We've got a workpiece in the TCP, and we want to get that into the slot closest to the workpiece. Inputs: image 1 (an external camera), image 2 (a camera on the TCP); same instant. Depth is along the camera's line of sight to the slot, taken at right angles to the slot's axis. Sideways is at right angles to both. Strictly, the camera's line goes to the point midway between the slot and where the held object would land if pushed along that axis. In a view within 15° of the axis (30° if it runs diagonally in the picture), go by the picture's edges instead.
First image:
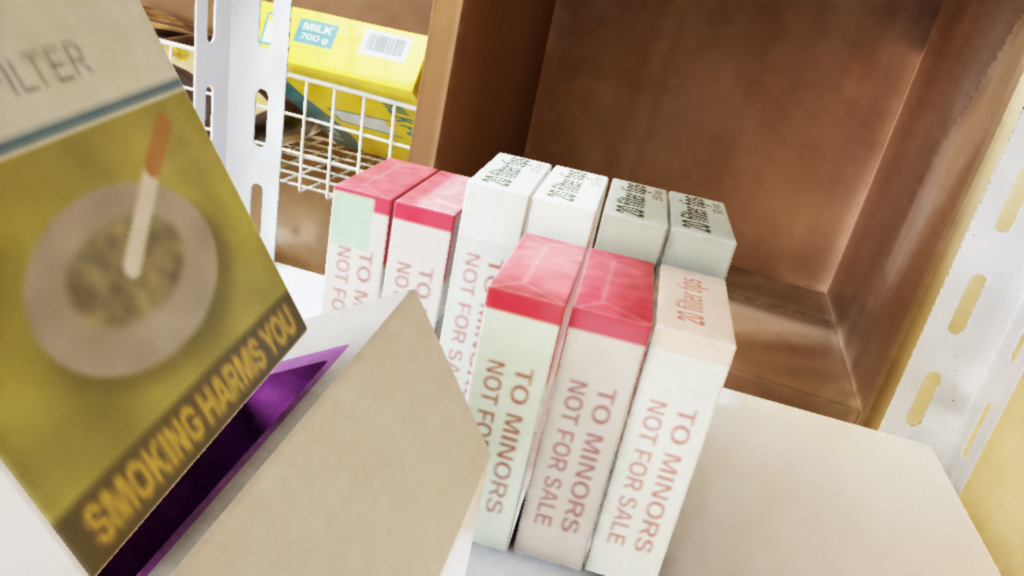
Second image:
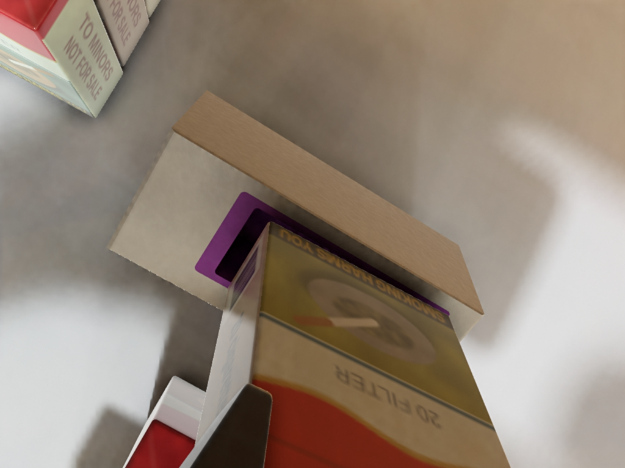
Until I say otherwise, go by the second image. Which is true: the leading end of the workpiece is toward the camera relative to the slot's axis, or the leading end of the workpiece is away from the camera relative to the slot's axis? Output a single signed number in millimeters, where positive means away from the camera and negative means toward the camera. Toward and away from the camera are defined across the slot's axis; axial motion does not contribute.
-1.2
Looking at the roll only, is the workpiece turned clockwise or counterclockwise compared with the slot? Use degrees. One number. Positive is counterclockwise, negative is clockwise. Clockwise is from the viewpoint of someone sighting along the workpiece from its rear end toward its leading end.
1
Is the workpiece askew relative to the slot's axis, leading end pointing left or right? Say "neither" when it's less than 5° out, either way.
neither
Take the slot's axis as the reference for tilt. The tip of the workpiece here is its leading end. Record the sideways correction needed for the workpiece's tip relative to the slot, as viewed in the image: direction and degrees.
Right, 4°
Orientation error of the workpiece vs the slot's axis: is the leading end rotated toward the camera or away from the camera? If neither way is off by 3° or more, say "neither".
neither
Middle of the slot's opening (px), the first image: (187, 465)
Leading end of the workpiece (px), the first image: (166, 439)
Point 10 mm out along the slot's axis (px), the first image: (154, 413)
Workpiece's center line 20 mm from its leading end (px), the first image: (93, 325)
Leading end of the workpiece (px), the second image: (340, 301)
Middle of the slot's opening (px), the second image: (323, 291)
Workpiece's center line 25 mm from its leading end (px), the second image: (346, 356)
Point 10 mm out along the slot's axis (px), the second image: (321, 310)
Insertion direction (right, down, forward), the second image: [0.05, -0.42, 0.91]
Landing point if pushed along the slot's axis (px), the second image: (340, 288)
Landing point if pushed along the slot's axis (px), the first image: (190, 476)
